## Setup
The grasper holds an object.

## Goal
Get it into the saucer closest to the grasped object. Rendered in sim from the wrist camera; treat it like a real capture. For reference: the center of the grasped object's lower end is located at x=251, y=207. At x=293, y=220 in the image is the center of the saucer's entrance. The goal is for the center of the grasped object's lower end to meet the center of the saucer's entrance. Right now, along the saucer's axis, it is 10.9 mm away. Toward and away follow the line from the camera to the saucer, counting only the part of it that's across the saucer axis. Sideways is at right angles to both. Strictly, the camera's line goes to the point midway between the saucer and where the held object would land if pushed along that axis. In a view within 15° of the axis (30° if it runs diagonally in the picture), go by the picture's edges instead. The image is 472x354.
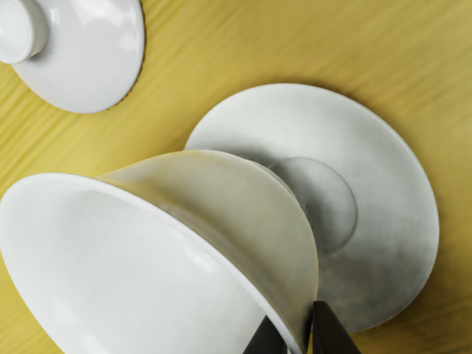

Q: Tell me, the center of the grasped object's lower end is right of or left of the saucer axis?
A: Left
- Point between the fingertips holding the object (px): x=300, y=320
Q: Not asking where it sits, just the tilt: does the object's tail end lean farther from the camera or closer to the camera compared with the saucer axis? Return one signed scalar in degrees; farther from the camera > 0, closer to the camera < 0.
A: 11.5
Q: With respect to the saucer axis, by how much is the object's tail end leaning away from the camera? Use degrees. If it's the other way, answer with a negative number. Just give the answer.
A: 11.5
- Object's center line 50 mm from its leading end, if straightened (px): x=155, y=305
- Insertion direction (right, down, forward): [0.35, -0.34, 0.87]
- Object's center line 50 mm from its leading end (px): x=146, y=330
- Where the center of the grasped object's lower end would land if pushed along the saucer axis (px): x=264, y=193
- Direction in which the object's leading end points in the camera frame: [0.42, -0.50, 0.76]
